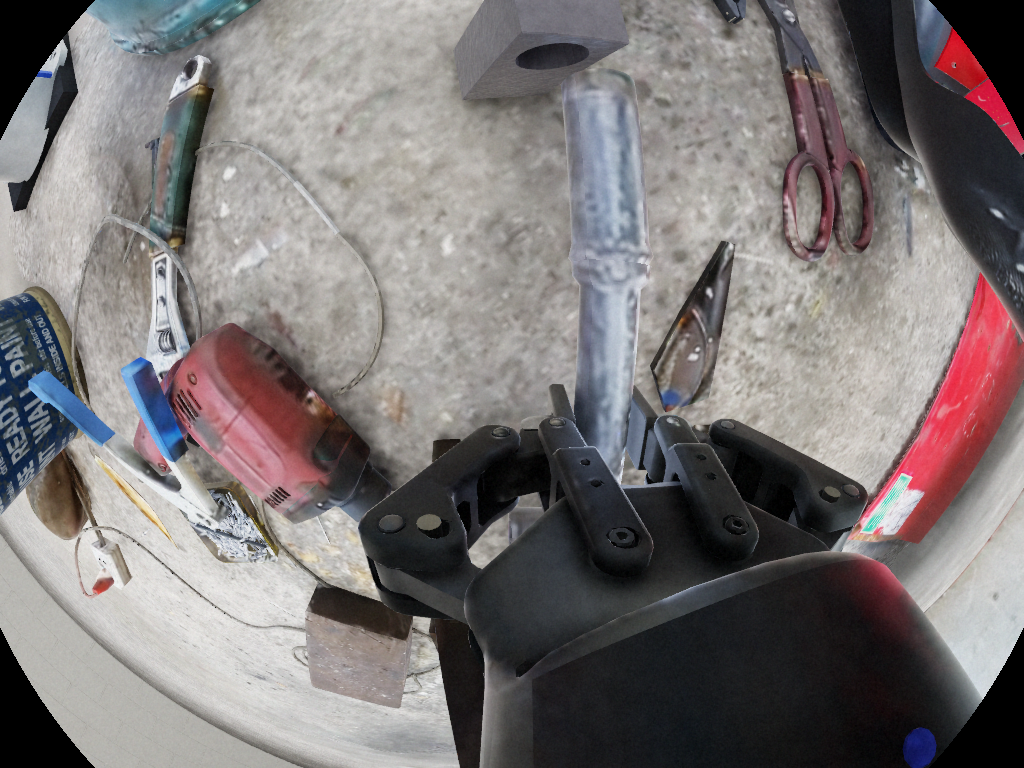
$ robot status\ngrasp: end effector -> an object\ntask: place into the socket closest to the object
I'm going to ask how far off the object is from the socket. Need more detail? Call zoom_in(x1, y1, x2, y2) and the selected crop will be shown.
zoom_in(330, 0, 790, 460)
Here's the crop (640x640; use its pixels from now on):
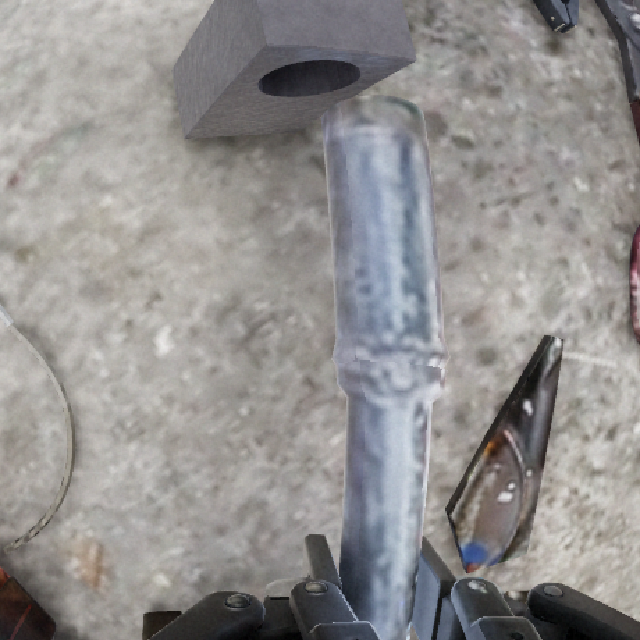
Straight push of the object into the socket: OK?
Not yet. Tilt the object's tail end 3.6° right and 12.6° to the far side, pivoting on its leading end. Shift the object 15.6 mm left. Then push it straight in.
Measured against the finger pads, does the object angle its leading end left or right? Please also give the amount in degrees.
Left, 3.2°
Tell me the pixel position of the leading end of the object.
(372, 120)
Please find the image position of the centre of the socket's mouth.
(309, 79)
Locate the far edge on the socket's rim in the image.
(314, 95)
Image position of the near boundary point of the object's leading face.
(370, 94)
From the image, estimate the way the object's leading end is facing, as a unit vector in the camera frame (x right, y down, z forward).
[-0.05, -0.97, -0.24]
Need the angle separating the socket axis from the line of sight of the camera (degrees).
68.7°
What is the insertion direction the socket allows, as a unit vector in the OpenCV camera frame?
[-0.16, -0.89, -0.42]
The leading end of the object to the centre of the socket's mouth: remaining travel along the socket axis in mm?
16.2 mm
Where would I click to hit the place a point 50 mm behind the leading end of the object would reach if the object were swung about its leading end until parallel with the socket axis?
(398, 281)
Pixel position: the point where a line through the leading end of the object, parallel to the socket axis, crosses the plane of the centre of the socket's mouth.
(362, 72)
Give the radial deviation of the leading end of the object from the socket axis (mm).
15.6 mm
